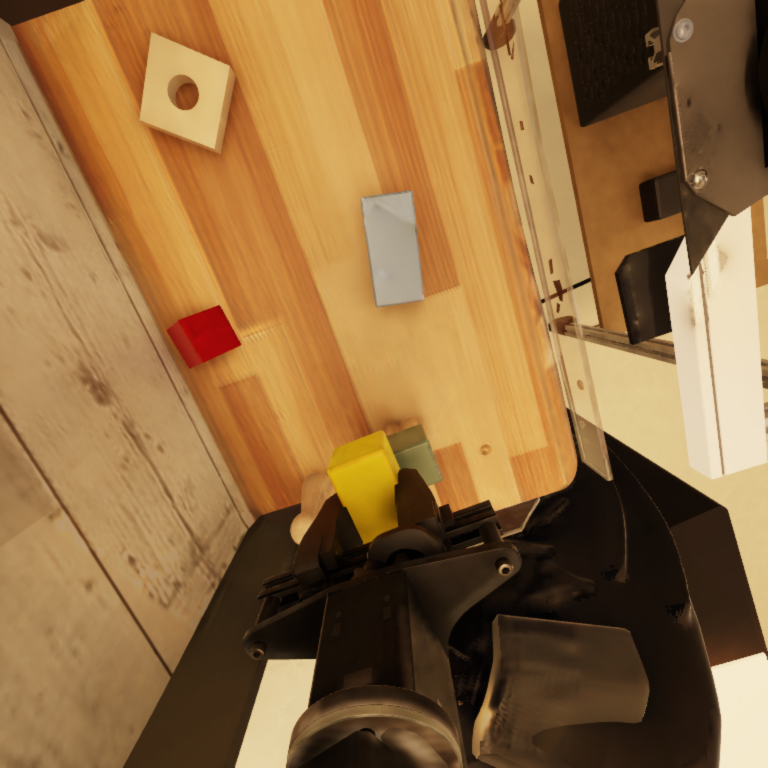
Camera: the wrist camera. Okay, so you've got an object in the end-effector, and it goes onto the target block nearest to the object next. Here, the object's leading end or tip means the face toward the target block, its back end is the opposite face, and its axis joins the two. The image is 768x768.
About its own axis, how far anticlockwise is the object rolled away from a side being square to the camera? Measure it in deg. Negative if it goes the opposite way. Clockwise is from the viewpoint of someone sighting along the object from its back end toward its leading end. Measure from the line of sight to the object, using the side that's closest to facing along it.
23.8
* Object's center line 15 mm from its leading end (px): (379, 500)
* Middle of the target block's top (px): (413, 469)
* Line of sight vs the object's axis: 27.2°

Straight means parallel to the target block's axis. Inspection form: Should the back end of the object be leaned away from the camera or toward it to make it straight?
The back end should be leaned 2.9° away from the camera.
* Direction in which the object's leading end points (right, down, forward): [0.00, -0.21, 0.98]

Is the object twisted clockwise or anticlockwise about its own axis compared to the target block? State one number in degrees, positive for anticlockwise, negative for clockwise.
1.4

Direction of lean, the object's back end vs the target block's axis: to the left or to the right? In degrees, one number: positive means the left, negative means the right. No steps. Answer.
1.4
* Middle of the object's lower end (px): (379, 486)
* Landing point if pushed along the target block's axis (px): (379, 473)
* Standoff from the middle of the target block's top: 14.9 mm

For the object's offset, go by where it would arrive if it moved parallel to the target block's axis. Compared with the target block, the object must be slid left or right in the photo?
Right

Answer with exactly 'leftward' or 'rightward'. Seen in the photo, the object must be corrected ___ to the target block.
rightward
